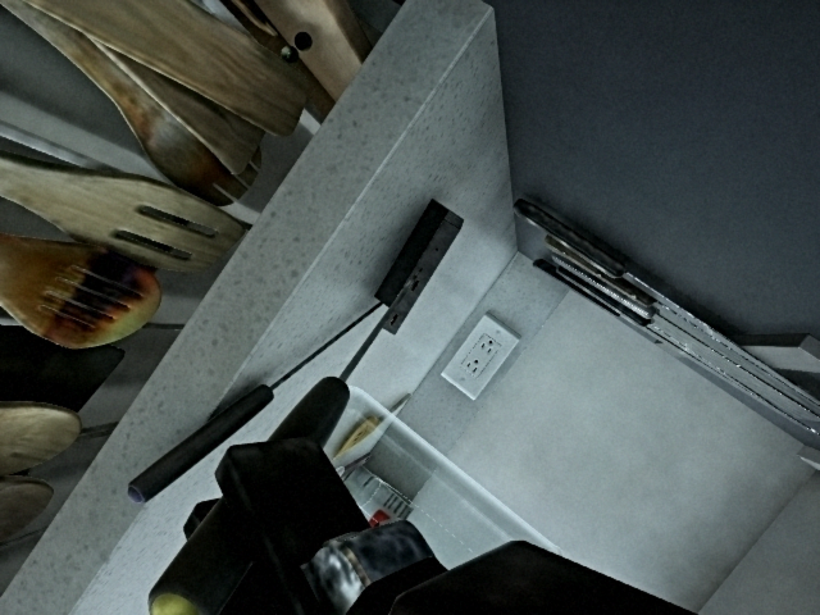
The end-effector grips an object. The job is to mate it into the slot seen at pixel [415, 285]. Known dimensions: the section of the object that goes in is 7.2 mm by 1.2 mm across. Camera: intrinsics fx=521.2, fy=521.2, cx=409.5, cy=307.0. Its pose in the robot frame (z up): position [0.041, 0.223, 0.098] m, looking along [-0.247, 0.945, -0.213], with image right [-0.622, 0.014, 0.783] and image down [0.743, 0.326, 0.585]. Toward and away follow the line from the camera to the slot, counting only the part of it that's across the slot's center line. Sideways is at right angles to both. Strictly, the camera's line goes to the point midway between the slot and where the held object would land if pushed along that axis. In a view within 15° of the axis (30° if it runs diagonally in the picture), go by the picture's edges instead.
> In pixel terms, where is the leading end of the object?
(417, 272)

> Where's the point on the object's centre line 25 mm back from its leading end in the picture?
(409, 283)

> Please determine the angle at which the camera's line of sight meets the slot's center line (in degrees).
18

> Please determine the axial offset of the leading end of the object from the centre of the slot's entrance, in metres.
0.0065

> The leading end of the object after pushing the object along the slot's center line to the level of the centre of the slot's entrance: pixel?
(419, 269)

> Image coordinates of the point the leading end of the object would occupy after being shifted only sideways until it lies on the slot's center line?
(413, 288)

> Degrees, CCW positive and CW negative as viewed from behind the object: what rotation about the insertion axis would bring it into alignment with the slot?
17°

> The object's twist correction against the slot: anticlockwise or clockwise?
The twist correction is anticlockwise.

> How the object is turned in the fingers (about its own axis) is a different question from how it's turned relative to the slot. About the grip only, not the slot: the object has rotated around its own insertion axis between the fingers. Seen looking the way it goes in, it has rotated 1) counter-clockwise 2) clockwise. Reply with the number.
2

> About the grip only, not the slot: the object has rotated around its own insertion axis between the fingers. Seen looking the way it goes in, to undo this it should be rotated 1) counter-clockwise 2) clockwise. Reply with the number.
1

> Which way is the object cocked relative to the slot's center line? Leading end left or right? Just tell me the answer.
right

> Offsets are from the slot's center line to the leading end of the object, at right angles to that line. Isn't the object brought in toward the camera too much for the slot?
Yes

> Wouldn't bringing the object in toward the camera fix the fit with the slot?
No

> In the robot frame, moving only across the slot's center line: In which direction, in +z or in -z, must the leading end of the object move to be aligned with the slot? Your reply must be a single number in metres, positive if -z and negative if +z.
-0.0026

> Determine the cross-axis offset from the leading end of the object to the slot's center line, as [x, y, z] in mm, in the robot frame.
[7.6, 6.3, 2.6]

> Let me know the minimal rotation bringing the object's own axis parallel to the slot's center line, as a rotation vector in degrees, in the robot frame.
[-1, -1, 0]

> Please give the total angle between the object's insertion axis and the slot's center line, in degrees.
2

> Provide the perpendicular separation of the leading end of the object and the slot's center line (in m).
0.0102
